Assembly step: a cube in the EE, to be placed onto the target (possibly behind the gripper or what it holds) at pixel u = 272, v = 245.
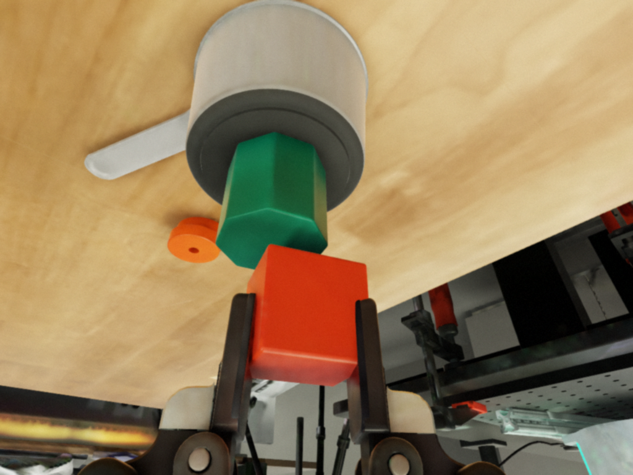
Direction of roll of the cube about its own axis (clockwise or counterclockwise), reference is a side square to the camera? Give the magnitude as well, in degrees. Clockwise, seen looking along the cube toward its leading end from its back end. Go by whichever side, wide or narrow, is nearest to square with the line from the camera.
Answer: 19° clockwise
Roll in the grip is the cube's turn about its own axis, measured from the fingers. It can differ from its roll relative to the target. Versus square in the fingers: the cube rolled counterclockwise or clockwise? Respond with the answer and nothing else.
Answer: Clockwise
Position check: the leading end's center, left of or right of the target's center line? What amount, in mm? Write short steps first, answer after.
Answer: Leading end at [304, 272], target at [272, 245]
Gap along the axis ≈ 10.8 mm
Pushed straight on, it lands at [305, 246]
Its miss has a component of 33.1 px right
Scale that way ≈ 2.82 px/mm
Offset = 33.1 / 2.82 = 11.7 mm
Answer: 11.7 mm right
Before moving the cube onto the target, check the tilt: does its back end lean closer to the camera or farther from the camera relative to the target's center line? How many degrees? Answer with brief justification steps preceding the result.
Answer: If it were straight, the cube would be seen about 59° from end-on
It's seen about 61° from end-on
Its back end leans 61 - 59 = 2° farther from the camera, so its leading end points closer to the camera
Answer: 2° farther
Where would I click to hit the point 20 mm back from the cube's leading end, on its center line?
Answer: [303, 329]
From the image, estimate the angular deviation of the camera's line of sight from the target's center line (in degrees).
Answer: 55
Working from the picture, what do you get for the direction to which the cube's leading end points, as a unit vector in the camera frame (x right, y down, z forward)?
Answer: [0.01, -0.83, 0.56]
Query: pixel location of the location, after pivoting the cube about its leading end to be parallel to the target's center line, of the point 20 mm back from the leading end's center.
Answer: [304, 328]
